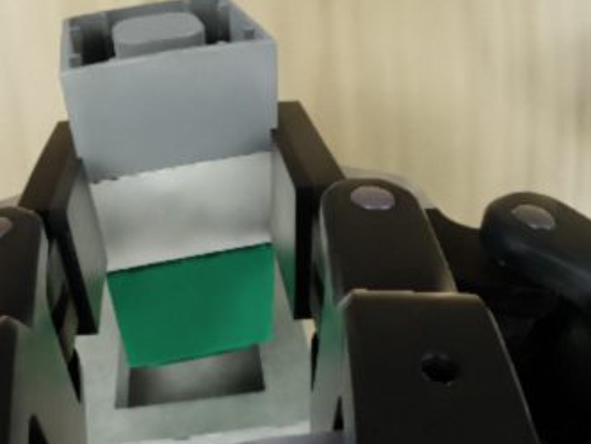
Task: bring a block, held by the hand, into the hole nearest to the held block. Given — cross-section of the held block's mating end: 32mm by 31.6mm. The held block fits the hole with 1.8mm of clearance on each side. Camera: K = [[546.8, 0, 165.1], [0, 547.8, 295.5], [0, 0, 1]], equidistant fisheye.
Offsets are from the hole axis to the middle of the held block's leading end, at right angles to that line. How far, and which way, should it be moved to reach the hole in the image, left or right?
2.3 mm left
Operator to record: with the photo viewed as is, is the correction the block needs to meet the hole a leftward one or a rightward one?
Leftward
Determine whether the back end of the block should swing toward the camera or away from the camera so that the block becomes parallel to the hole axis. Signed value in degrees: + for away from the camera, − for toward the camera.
1.0
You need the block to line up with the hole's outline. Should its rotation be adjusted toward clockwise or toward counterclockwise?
It should be adjusted toward clockwise.
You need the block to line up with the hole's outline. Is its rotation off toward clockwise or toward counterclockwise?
It's off toward counterclockwise.
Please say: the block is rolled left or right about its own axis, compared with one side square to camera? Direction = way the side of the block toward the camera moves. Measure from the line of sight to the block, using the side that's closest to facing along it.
right
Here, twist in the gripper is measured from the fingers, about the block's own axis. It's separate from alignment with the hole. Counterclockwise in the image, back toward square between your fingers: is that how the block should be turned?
No
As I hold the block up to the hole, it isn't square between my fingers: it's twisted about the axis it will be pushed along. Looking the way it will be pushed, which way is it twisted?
Counterclockwise
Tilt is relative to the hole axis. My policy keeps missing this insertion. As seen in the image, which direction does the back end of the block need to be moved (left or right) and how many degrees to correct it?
Left, 5.2 degrees
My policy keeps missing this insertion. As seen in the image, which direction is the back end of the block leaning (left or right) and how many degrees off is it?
Right, 5.2 degrees
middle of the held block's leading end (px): (190, 317)
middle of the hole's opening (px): (187, 342)
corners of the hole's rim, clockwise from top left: (121, 302), (250, 283), (267, 390), (114, 409)
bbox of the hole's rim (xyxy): [114, 283, 267, 409]
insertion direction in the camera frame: [0.20, 0.70, 0.69]
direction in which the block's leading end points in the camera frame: [0.11, 0.71, 0.70]
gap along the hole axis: 6.9 mm
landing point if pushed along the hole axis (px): (195, 335)
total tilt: 5.3°
